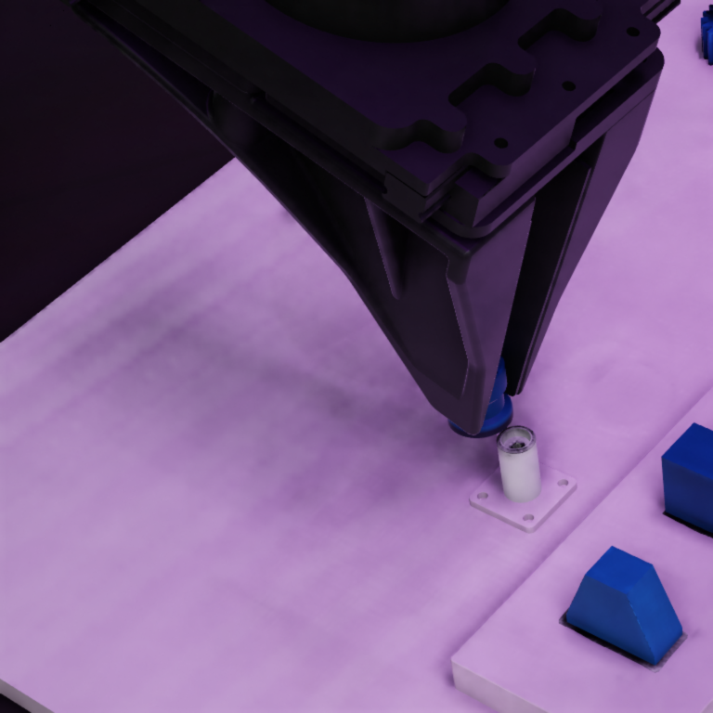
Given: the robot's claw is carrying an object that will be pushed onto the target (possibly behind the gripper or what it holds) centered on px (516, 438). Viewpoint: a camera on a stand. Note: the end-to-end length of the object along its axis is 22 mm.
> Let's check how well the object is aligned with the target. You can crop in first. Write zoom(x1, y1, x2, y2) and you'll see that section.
zoom(400, 300, 570, 470)
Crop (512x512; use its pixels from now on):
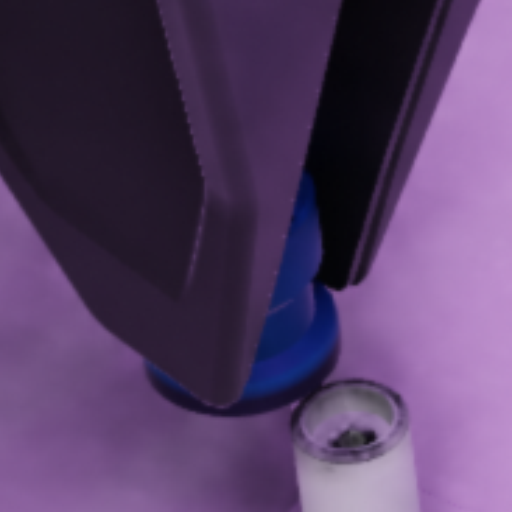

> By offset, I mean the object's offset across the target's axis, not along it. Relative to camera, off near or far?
Far

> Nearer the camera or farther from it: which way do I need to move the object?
Nearer the camera.

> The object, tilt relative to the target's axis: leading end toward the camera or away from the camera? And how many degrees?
Toward, 1 degree
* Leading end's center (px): [242, 354]
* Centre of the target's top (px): [349, 417]
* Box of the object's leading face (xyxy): [142, 288, 342, 422]
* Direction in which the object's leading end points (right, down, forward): [0.14, 0.76, 0.63]
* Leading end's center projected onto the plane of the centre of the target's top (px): [245, 377]
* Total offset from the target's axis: 8.8 mm
